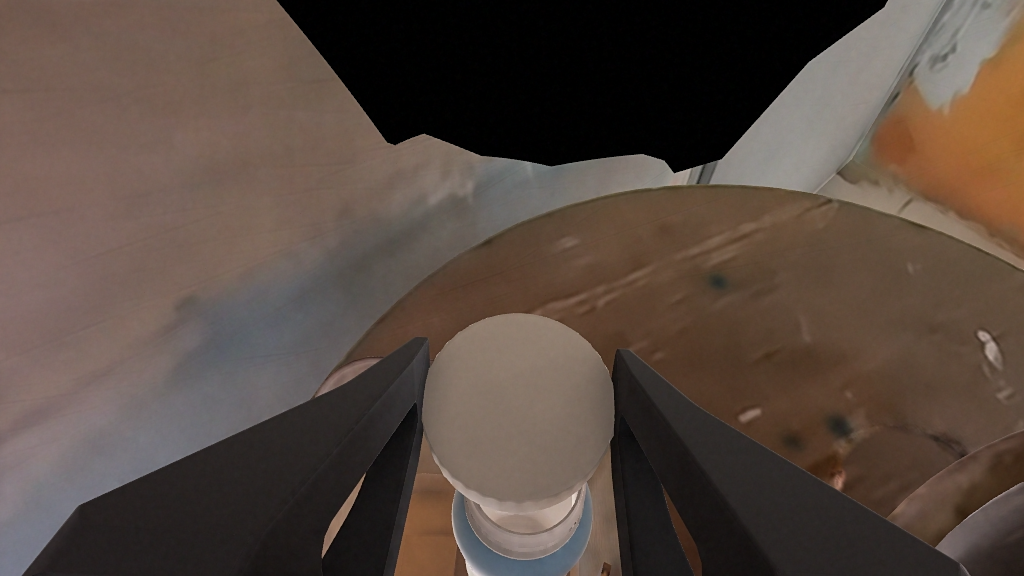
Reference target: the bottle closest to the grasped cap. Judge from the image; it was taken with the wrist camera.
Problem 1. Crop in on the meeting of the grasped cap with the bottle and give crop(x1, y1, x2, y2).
crop(400, 260, 700, 560)
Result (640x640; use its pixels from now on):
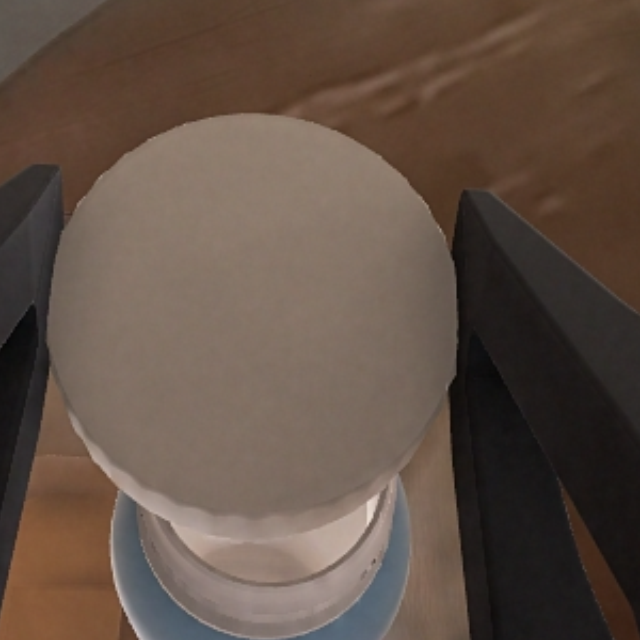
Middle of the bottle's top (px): (269,461)
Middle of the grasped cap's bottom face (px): (250,338)
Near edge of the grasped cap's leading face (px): (231,540)
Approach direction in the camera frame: [-0.02, 0.57, 0.82]
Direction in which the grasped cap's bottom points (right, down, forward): [-0.01, 0.48, 0.88]
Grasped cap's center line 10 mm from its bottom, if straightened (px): (252,299)
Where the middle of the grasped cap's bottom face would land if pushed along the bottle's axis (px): (242,474)

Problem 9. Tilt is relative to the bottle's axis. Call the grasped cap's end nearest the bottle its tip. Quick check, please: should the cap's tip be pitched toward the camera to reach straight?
Yes

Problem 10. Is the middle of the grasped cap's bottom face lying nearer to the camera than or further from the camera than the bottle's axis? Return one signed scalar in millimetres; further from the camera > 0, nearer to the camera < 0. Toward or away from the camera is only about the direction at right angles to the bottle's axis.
-2.2

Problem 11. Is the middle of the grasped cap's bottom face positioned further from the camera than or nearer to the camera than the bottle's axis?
Nearer
